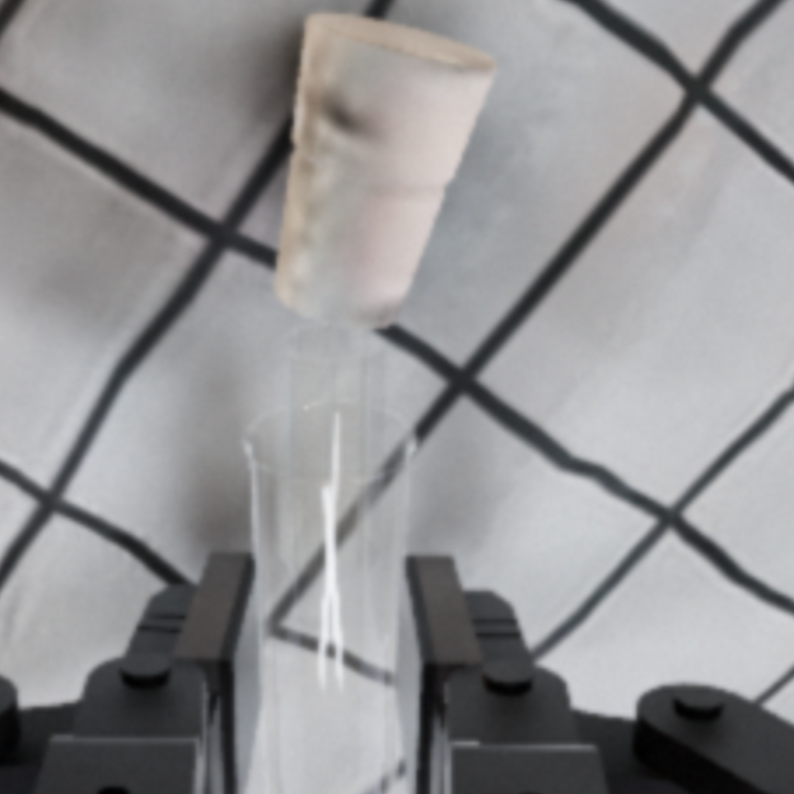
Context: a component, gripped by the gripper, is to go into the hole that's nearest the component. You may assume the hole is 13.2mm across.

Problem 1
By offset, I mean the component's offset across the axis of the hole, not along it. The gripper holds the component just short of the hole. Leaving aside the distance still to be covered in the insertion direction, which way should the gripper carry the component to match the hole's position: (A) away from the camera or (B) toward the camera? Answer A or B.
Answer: A

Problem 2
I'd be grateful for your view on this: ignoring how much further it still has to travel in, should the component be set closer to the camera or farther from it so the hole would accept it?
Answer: farther

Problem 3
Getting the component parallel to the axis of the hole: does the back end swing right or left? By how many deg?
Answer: left, 13°

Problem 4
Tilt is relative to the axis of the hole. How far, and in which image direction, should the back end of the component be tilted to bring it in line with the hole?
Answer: 13° to the left

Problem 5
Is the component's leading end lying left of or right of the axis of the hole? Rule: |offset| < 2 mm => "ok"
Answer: ok

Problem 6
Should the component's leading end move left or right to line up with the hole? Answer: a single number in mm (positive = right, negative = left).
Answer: -0.5

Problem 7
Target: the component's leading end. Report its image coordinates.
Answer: [330, 341]

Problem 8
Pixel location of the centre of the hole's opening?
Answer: [335, 302]

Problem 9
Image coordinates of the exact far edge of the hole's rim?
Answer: [340, 283]

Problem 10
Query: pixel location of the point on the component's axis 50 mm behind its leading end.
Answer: [330, 679]

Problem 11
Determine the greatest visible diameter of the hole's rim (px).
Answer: 114 px

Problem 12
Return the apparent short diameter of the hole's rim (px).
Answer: 40 px

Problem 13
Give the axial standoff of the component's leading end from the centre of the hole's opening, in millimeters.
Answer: 3.7 mm

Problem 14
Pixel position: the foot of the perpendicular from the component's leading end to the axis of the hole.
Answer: [328, 331]

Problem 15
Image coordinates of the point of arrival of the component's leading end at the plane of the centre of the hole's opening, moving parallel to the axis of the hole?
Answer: [337, 312]
